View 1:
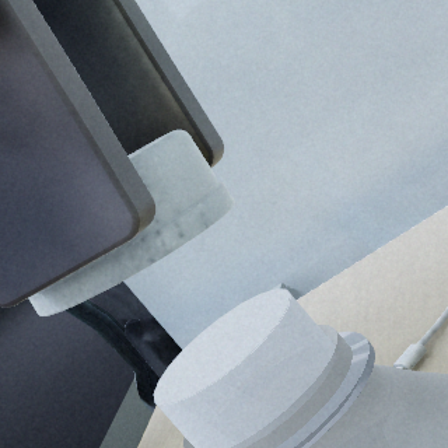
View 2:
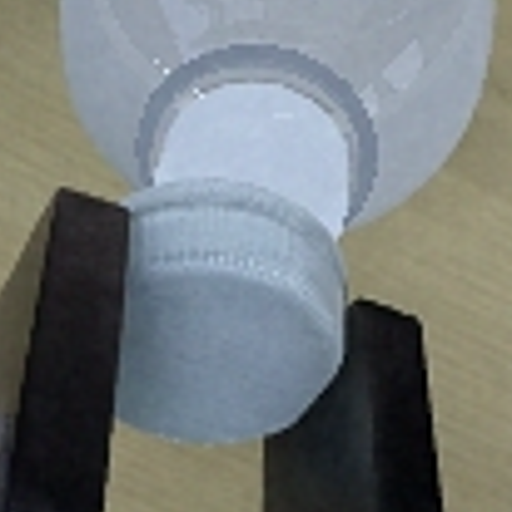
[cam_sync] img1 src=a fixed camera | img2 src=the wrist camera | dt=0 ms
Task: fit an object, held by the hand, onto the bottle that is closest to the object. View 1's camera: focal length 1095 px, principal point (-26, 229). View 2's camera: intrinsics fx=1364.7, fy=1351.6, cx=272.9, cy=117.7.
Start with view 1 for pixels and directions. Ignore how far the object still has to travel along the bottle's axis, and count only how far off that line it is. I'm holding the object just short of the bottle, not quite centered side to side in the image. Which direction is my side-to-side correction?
Rightward.
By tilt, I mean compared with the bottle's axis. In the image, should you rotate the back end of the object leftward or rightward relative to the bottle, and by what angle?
Leftward, 10.4°
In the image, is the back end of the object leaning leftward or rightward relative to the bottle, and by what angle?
Rightward, 10.4°
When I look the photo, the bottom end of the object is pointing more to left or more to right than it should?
left
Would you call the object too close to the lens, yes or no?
Yes
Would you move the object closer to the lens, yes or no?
No
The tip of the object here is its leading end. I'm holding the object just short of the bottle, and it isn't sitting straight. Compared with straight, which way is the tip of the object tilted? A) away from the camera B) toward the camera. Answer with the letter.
B
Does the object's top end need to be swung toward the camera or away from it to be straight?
The top end needs to be swung toward the camera.
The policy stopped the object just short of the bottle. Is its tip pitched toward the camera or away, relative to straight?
Its tip is pitched toward the camera.
